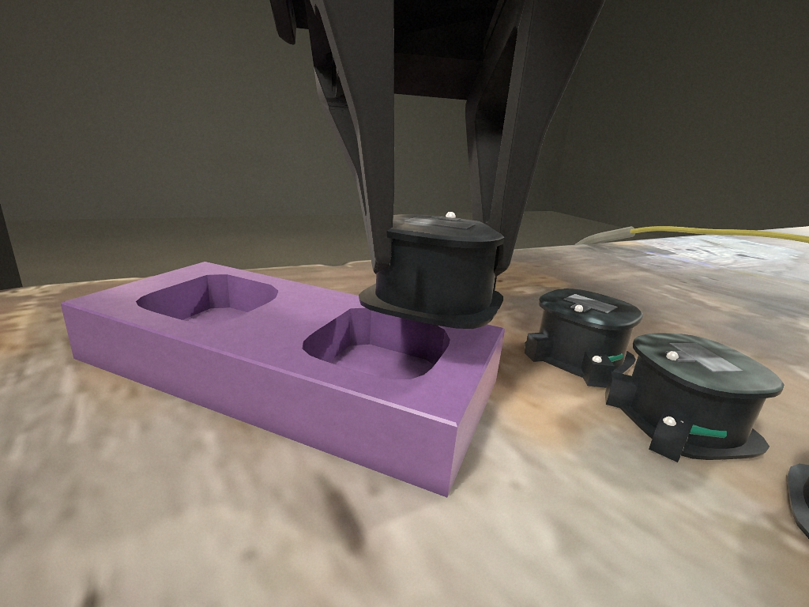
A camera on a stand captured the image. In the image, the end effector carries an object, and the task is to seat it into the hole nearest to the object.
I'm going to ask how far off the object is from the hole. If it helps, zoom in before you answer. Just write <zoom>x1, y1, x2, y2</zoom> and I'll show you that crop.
<zoom>210, 20, 680, 490</zoom>
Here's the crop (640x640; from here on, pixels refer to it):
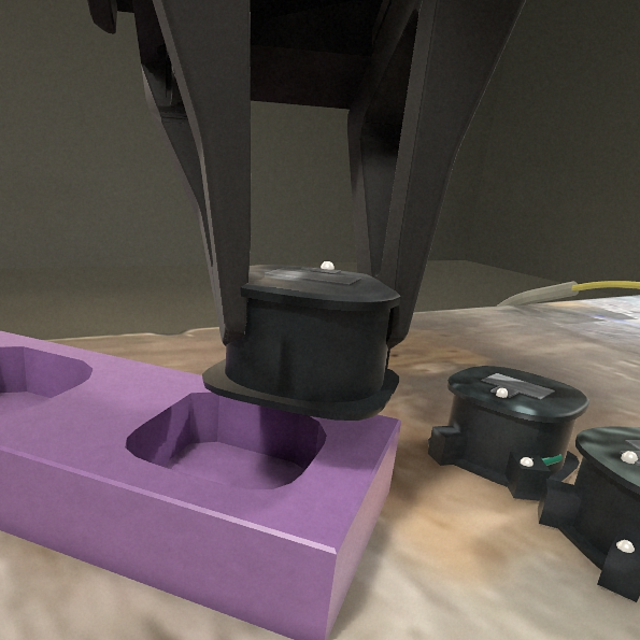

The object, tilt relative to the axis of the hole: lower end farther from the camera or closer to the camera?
closer

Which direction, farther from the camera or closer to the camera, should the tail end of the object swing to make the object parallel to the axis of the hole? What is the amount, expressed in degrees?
closer, 2.0 degrees
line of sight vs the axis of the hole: 63.8 degrees
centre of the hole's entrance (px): x=233, y=433

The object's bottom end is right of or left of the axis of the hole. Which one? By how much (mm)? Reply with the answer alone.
right, 14.1 mm

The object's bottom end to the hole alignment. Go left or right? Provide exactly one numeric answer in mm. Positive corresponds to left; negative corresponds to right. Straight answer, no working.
14.1
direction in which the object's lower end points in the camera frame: [-0.07, 0.94, 0.33]
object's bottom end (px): x=305, y=379

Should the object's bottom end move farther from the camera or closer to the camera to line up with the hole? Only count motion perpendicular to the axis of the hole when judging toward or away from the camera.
closer
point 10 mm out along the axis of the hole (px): x=236, y=389
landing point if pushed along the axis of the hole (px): x=299, y=436
